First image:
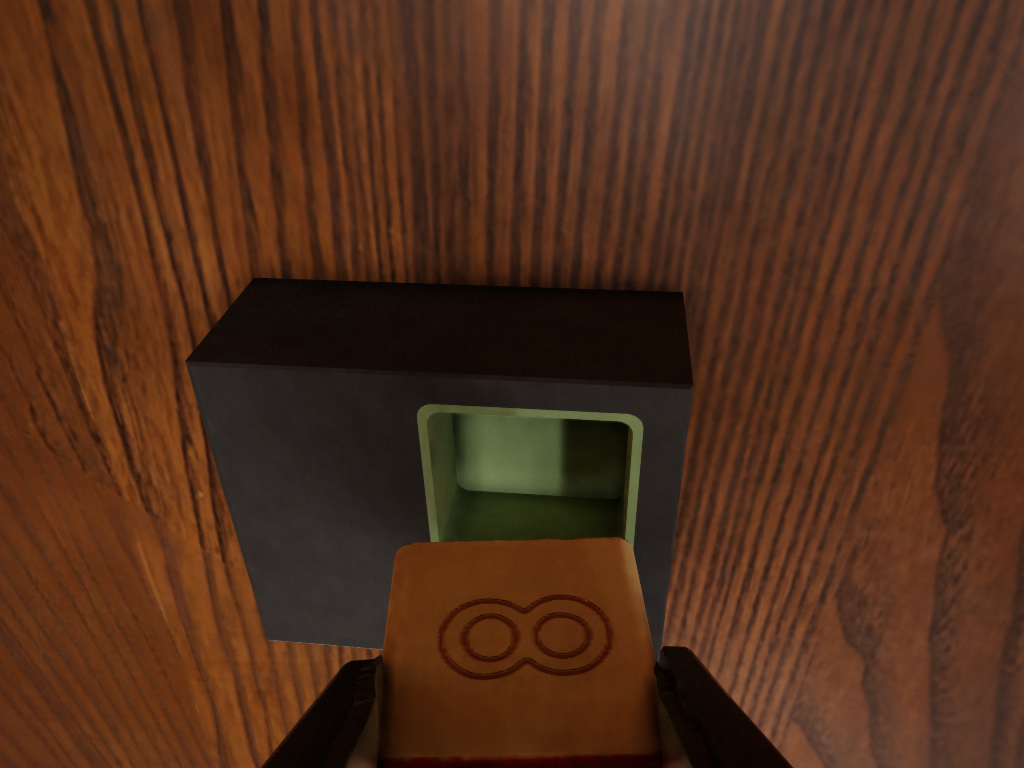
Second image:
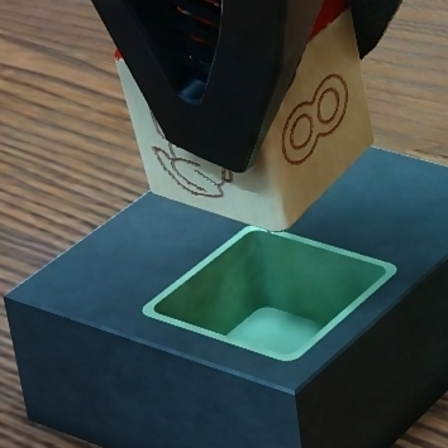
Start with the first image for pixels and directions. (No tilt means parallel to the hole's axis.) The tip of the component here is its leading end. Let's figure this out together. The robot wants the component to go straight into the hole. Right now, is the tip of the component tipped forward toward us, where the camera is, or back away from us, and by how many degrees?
Back away from us, 2 degrees.
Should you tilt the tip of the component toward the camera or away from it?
toward
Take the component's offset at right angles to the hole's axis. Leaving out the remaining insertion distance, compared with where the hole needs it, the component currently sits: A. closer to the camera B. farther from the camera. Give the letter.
A
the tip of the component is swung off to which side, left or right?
left
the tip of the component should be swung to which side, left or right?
right
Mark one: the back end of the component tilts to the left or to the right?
right
